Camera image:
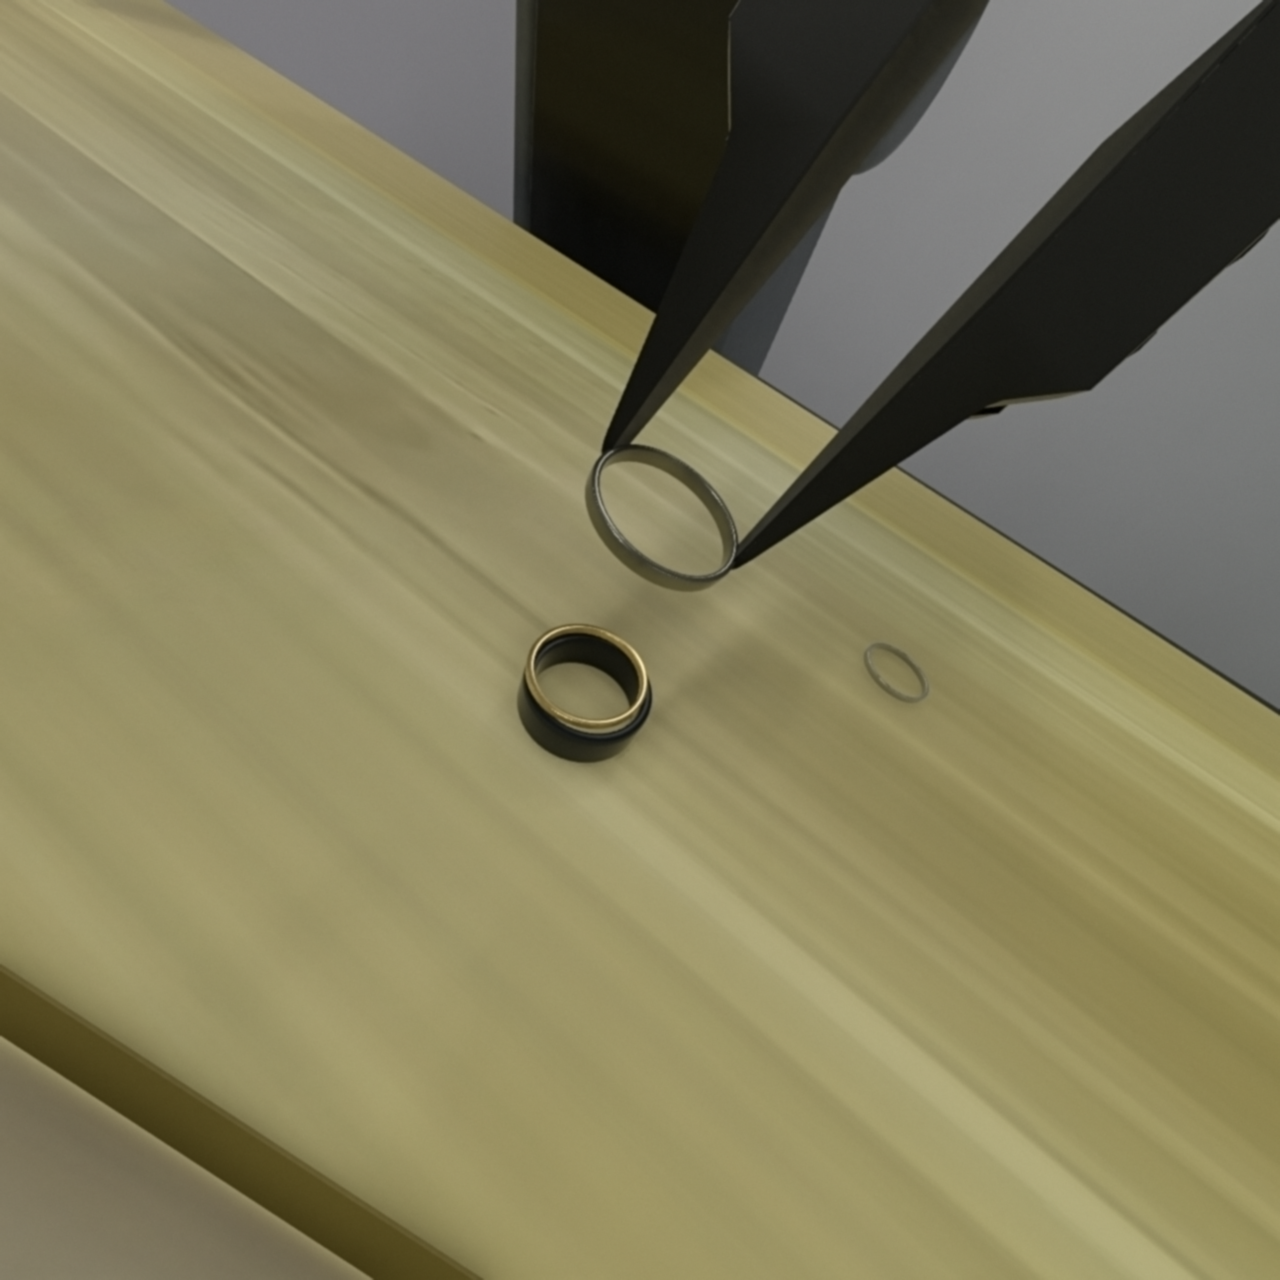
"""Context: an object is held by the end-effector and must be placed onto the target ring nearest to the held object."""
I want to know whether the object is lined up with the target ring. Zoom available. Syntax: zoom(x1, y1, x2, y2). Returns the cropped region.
zoom(450, 350, 940, 840)
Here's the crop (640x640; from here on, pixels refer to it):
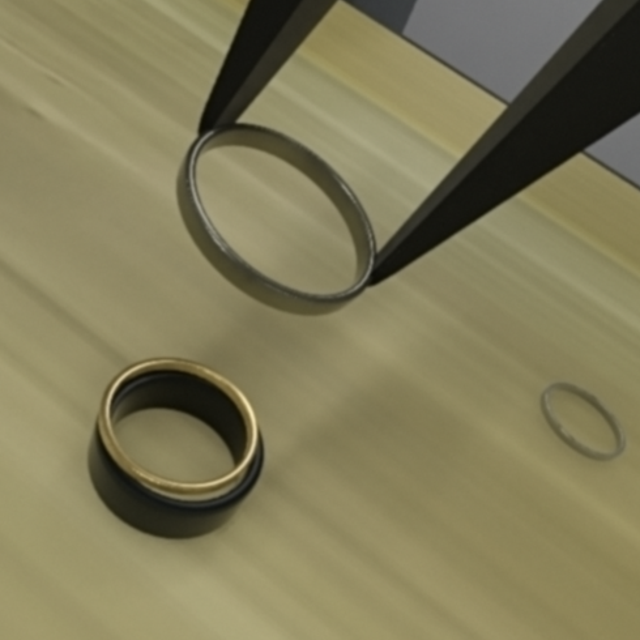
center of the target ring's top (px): [182, 417]

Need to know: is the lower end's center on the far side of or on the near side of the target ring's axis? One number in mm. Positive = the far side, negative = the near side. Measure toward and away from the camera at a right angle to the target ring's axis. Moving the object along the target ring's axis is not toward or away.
0

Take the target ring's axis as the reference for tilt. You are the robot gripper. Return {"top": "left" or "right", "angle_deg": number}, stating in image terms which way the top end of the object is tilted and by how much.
{"top": "right", "angle_deg": 12}

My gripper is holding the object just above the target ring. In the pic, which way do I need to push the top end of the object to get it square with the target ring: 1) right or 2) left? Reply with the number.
2
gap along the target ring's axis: 32 mm

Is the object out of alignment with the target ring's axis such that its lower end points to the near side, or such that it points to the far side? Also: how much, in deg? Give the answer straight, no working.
7° to the far side
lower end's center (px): [275, 224]
